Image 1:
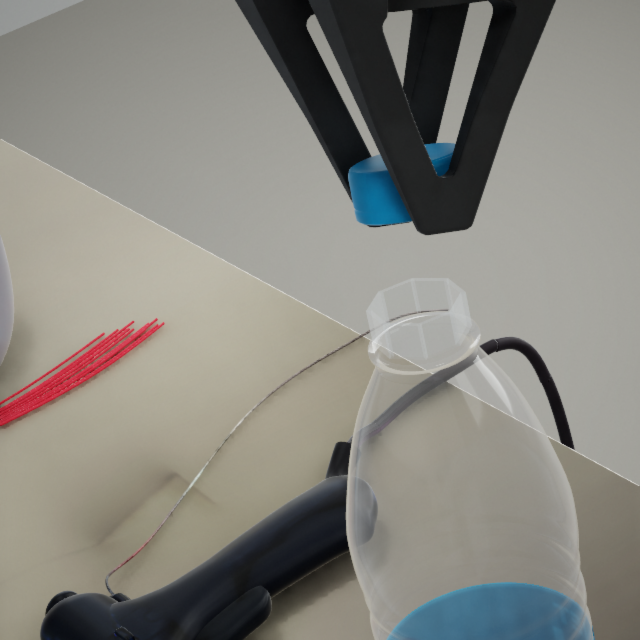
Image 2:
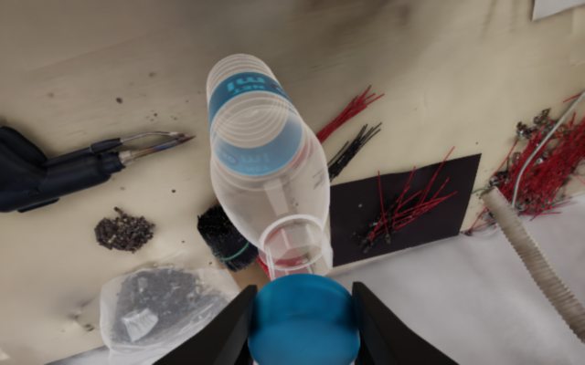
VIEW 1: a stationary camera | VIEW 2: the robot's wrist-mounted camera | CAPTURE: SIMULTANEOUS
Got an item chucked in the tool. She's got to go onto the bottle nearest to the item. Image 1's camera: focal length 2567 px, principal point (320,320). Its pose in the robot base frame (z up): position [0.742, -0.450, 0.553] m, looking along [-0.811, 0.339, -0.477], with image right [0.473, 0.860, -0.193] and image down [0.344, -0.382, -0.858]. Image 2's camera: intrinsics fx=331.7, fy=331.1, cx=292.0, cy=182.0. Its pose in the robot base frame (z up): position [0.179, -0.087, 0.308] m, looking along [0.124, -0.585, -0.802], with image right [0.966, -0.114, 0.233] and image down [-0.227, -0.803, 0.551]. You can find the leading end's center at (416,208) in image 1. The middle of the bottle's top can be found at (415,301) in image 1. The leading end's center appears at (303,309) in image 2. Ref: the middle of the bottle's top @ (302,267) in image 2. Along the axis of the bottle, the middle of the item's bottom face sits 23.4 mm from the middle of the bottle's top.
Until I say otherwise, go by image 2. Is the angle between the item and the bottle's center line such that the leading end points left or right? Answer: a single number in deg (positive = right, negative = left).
13.4
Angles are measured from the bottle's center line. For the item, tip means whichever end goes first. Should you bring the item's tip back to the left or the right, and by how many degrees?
The left, 13.4°
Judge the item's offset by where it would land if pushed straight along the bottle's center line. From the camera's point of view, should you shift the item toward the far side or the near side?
The far side
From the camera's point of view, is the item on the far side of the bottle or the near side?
The near side
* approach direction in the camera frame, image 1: [0.19, 0.86, 0.48]
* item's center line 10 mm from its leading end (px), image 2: (303,337)
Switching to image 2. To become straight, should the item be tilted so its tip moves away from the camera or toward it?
It should be tilted so its tip moves toward the camera.
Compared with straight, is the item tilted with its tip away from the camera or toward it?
It's tilted with its tip away from the camera.
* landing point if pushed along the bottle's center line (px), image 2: (287,256)
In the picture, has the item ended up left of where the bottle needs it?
Yes
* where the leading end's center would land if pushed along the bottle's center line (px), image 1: (431,284)
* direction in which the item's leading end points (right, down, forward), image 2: [0.02, -0.50, 0.87]
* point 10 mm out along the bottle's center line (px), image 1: (408,269)
